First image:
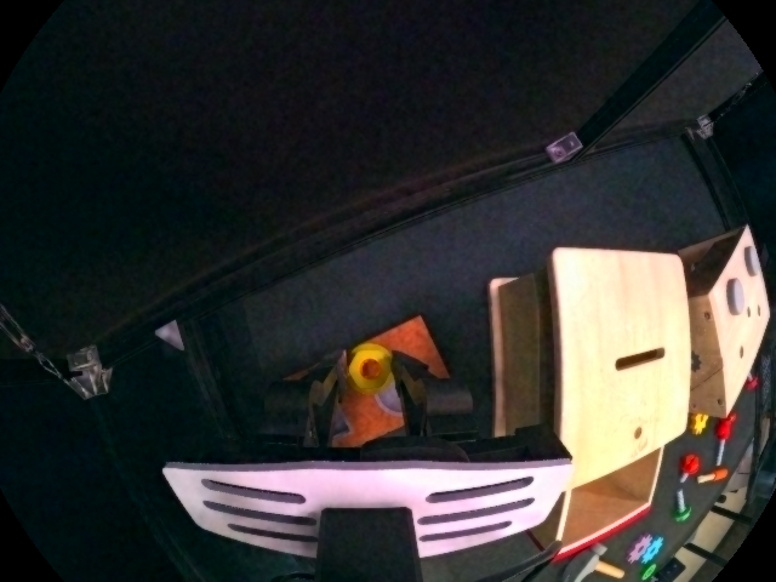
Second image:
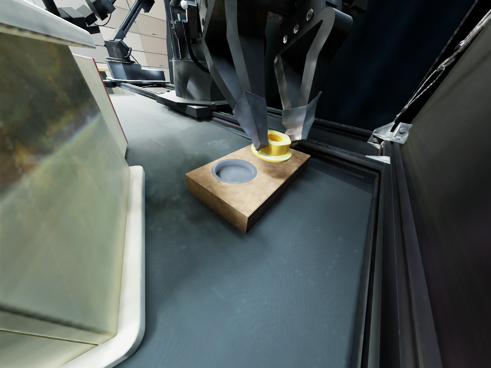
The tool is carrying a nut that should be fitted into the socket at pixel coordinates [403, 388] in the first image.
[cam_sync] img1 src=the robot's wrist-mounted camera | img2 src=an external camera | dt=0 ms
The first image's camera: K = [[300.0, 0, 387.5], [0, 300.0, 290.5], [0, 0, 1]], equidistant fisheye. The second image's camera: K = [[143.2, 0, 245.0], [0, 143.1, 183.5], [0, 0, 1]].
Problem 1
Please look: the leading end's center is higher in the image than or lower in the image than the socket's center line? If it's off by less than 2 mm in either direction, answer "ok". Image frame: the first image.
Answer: higher
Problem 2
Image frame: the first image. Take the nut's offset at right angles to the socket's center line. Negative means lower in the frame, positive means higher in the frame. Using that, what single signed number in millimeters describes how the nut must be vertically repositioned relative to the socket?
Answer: -18.3 mm
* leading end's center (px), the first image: (369, 368)
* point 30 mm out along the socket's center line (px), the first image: (408, 396)
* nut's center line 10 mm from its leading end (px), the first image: (369, 369)
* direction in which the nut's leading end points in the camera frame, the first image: [-0.06, 0.25, 0.97]
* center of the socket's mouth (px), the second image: (234, 169)
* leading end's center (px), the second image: (270, 151)
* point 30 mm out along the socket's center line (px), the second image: (235, 140)
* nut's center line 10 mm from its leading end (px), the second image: (274, 140)
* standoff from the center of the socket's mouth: 24.9 mm
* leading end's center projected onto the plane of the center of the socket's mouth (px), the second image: (266, 175)
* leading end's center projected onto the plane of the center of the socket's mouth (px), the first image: (369, 365)
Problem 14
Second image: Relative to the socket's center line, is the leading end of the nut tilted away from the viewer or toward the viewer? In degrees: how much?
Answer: away, 5°
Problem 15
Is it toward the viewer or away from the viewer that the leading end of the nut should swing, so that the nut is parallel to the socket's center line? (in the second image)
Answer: toward
